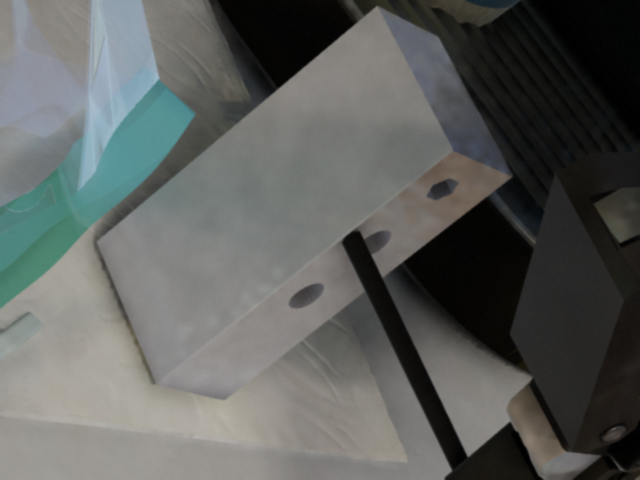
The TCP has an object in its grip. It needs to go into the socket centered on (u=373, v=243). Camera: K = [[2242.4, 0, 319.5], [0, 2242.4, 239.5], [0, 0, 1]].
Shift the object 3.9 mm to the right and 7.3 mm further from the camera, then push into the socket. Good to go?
Yes. It's already straight, so go ahead.

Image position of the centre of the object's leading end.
[351, 238]

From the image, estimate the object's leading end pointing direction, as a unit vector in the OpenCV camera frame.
[-0.37, -0.79, 0.49]

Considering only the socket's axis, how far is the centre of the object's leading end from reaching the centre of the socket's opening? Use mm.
0.3 mm

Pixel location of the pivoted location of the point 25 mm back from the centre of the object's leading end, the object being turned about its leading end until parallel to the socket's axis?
[396, 331]

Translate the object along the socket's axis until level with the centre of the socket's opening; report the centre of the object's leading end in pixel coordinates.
[350, 237]

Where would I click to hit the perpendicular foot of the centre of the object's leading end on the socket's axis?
[374, 244]
